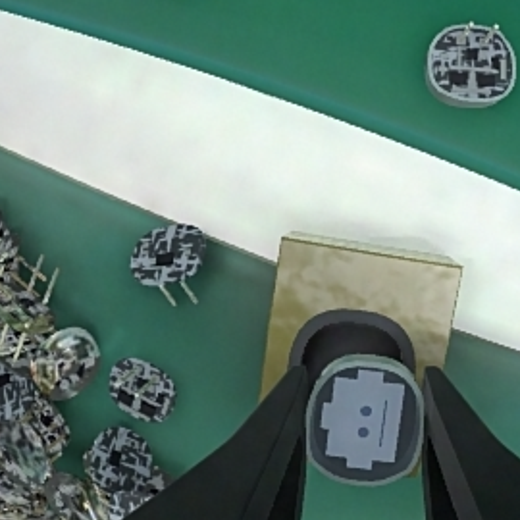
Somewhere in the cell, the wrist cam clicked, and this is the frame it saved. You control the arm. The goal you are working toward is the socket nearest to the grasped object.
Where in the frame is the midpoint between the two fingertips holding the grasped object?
(365, 387)
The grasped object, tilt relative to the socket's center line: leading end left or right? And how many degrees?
right, 1°
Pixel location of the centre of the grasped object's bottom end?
(364, 414)
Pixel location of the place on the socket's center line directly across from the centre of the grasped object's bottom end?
(348, 413)
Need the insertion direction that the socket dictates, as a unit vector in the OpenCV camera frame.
[0.01, -0.04, 1.00]
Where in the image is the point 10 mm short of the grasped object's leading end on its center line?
(364, 426)
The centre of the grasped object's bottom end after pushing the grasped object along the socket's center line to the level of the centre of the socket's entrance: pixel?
(364, 378)
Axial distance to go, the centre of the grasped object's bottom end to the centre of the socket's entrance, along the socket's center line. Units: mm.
24 mm
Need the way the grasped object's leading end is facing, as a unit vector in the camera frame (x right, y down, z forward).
[0.02, 0.10, 0.99]
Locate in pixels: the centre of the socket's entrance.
(350, 378)
